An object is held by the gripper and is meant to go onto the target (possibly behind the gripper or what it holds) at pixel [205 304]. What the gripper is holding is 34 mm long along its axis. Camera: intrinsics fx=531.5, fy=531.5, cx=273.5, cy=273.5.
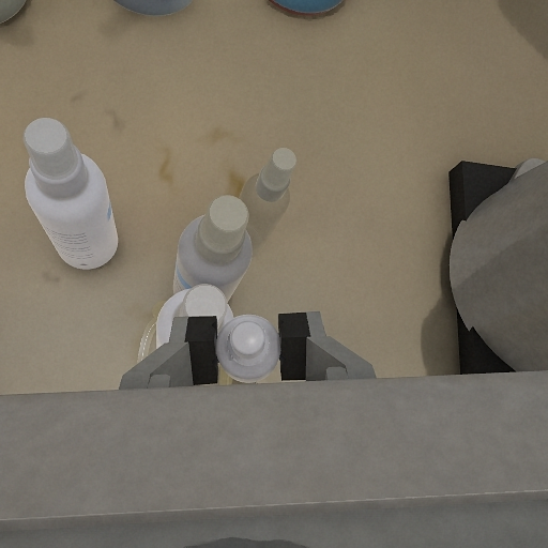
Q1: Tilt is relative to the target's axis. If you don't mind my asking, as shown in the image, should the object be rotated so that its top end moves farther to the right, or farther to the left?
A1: Its top end should move 10° farther to the right.
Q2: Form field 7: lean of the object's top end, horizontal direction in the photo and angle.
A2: Left, 10°
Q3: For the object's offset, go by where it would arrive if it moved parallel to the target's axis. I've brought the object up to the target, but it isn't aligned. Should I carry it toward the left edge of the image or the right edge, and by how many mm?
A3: The left edge, 15 mm
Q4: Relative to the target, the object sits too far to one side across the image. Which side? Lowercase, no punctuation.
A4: right
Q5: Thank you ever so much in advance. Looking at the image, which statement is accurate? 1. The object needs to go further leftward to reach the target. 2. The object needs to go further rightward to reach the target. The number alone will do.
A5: 1
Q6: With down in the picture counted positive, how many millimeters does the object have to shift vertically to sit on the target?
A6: -19 mm
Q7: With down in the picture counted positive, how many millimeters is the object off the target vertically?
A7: 19 mm
